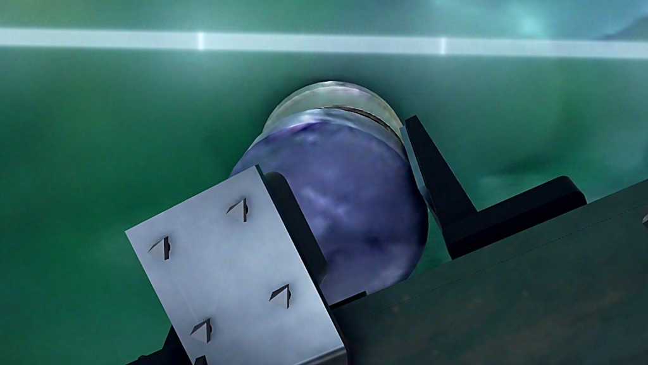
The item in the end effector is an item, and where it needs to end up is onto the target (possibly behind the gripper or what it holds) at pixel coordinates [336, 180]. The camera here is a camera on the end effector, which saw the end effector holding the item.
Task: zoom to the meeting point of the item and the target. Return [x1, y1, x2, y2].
[160, 0, 480, 320]
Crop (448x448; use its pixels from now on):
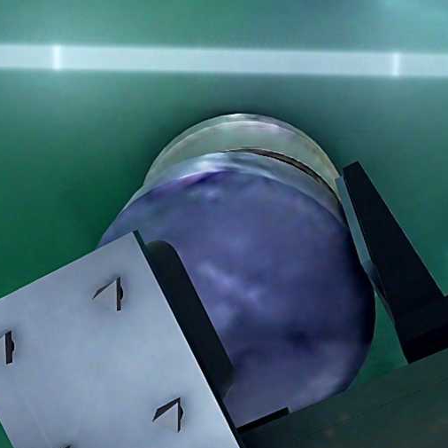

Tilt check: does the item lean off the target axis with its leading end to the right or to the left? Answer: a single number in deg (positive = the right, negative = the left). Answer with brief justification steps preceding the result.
Leading end at [234, 282]
20 mm back along its center line: [226, 317]
If it were straight, that would be at [237, 319]
The difference has a component of 9.9 px to the left
At about 4.74 px/mm, that's 9.9 / 4.74 = 2.1 mm
Its rear end leans asin(2.1 / 20) = 6° that way, so its leading end points to the right
Answer: +6

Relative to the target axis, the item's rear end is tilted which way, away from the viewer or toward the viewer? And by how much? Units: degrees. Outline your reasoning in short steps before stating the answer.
Leading end at [234, 282]
20 mm back along its center line: [226, 317]
If it were straight, that would be at [237, 319]
The difference has a component of 2.8 px toward the viewer
At about 4.28 px/mm, that's 2.8 / 4.28 = 0.7 mm
Its rear end leans asin(0.7 / 20) = 2° that way, so its leading end points away from the viewer
Answer: toward, 2°

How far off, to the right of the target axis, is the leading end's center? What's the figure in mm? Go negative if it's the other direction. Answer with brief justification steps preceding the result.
Leading end at [234, 282], target at [246, 252]
Gap along the axis ≈ 21.9 mm
Pushed straight on, it lands at [231, 248]
Its miss has a component of 14.4 px to the left
Scale that way ≈ 3.79 px/mm
Offset = 14.4 / 3.79 = 3.8 mm
Answer: -3.8

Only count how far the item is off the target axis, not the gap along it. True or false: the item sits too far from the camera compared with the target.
False

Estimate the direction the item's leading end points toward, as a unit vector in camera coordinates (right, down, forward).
[0.08, -0.34, 0.94]
